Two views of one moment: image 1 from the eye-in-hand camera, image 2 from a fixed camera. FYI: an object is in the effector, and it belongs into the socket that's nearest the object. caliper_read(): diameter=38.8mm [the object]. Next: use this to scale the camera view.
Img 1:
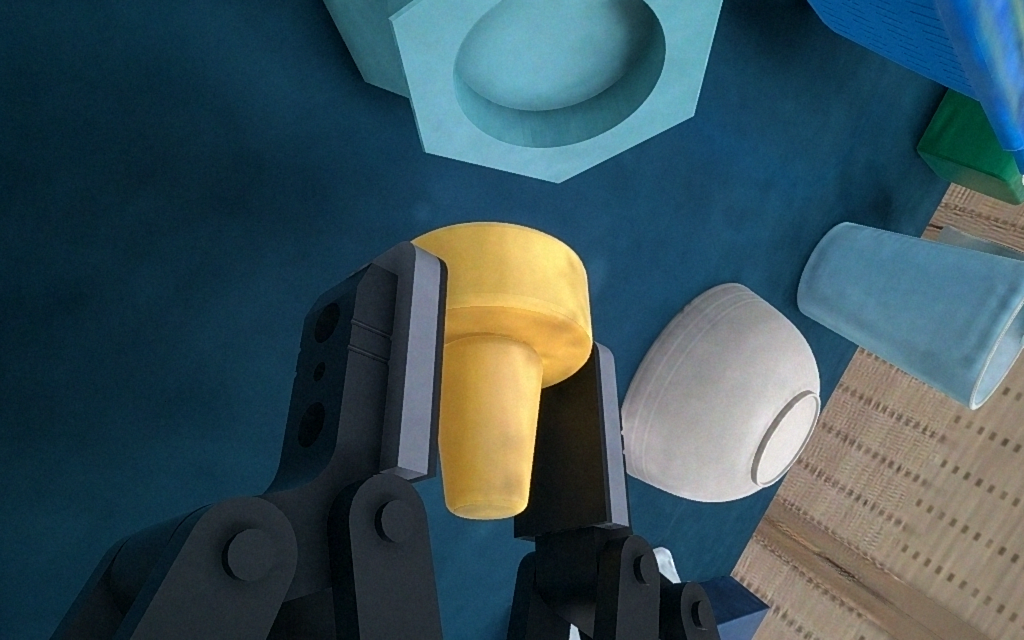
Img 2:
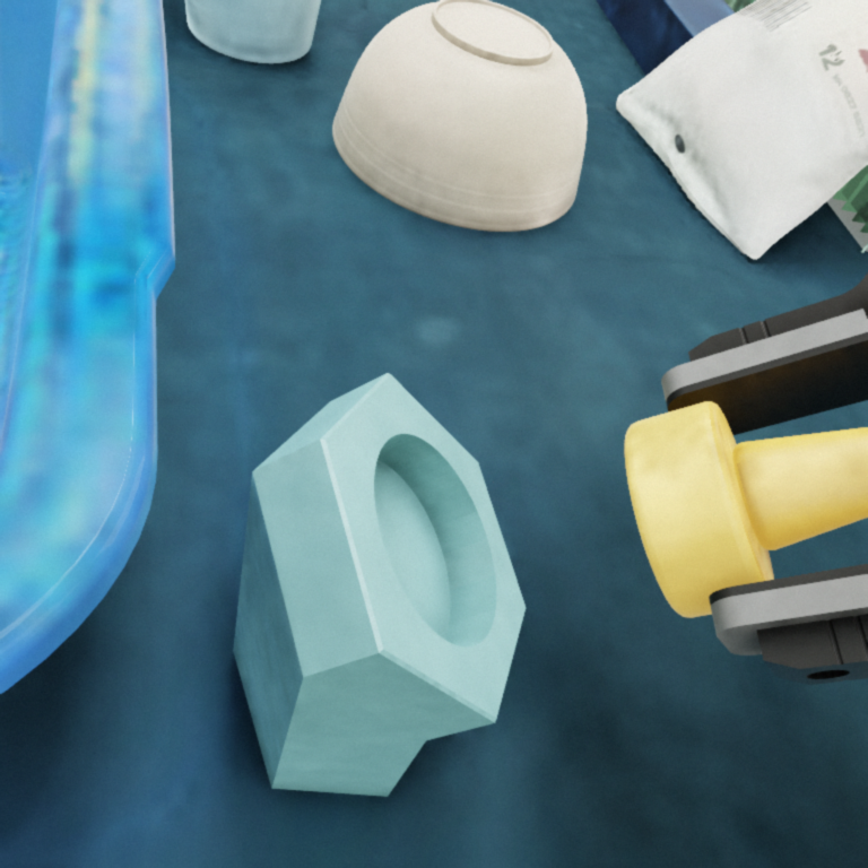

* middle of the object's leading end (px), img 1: (486, 278)
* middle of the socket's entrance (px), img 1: (559, 74)
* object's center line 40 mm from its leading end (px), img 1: (486, 481)
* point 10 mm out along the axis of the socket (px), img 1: (567, 112)
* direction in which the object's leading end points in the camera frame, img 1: [-0.02, -0.87, 0.49]
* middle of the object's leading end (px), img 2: (655, 519)
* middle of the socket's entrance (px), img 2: (440, 536)
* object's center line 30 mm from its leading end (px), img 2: (820, 481)
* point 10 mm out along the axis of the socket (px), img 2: (486, 518)
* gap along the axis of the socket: 34.1 mm
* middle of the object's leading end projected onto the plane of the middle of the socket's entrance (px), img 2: (504, 571)
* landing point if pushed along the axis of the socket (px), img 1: (470, 144)
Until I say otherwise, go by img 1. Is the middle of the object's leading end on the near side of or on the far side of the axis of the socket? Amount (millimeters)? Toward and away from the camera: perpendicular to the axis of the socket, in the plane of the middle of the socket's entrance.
far side, 15.4 mm
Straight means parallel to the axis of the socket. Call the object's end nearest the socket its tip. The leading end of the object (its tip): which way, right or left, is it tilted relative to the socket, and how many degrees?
Right, 5°
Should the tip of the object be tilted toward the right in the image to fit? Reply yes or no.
no
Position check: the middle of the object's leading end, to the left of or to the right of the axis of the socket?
left
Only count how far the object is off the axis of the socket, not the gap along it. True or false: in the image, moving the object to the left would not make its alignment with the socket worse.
False
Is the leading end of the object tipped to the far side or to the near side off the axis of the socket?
far side
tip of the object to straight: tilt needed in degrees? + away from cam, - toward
-3°
